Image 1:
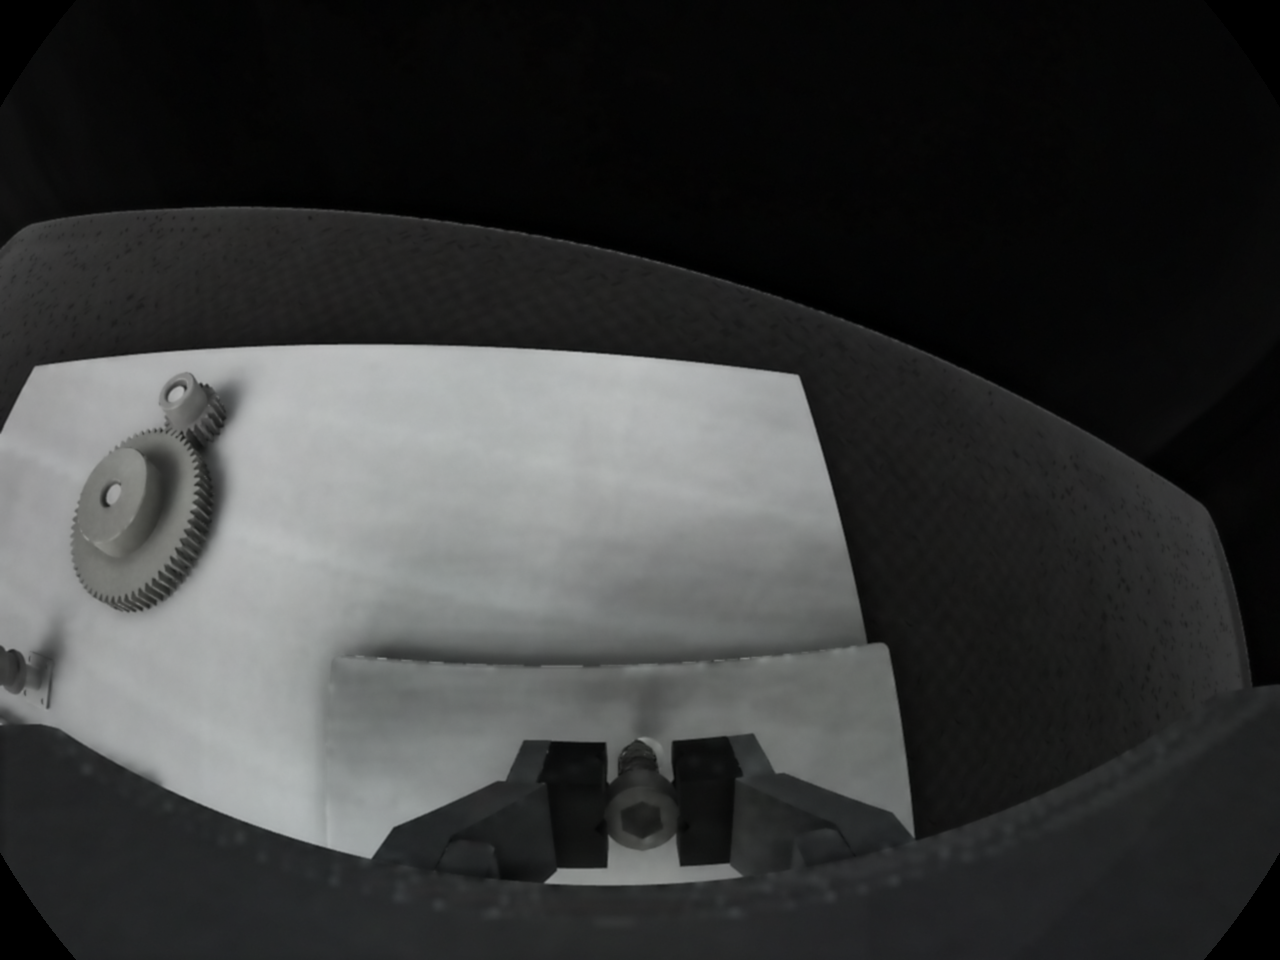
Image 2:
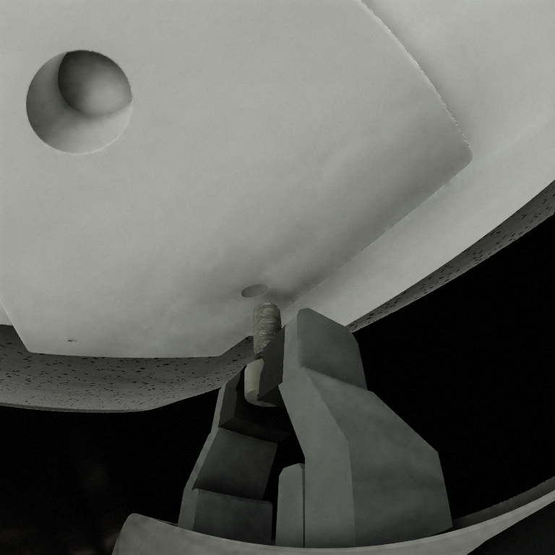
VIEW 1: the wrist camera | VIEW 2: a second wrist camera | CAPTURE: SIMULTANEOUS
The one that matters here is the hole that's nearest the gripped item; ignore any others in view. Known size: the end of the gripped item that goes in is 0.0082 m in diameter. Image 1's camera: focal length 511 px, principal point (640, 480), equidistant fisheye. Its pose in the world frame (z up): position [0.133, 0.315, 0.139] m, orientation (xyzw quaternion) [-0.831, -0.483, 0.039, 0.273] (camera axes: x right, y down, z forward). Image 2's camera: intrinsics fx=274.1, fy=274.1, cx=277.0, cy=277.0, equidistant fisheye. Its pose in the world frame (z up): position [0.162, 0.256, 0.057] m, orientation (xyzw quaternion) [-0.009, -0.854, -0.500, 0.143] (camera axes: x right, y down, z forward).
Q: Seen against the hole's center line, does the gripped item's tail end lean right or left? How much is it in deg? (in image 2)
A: Left, 9.1°
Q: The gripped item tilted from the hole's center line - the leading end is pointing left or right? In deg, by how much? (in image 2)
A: Right, 9.1°
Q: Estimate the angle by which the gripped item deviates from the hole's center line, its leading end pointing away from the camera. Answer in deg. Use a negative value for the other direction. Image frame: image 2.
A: 21.1
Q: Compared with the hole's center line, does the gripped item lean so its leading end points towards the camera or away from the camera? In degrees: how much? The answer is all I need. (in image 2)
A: Away, 21.1°
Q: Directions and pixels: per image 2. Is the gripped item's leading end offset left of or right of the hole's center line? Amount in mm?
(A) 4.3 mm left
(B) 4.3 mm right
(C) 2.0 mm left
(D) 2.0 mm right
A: D
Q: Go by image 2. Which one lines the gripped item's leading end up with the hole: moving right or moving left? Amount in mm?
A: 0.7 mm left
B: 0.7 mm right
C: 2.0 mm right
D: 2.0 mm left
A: D
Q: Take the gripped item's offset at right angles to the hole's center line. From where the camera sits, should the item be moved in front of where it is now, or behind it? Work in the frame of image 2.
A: behind
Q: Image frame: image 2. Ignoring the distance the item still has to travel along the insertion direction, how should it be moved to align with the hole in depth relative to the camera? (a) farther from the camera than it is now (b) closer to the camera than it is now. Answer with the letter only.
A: a
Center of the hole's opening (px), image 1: (644, 756)
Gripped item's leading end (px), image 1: (637, 759)
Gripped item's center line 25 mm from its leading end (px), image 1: (641, 811)
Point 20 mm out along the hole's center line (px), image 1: (665, 757)
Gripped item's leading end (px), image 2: (266, 311)
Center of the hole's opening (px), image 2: (254, 291)
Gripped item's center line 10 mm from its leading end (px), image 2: (268, 338)
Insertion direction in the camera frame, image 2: [-0.25, -0.85, 0.46]
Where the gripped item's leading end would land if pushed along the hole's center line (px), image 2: (260, 286)
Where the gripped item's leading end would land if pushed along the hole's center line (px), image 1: (629, 758)
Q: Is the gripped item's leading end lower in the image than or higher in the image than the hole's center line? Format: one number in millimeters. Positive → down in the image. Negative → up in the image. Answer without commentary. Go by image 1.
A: 0.5
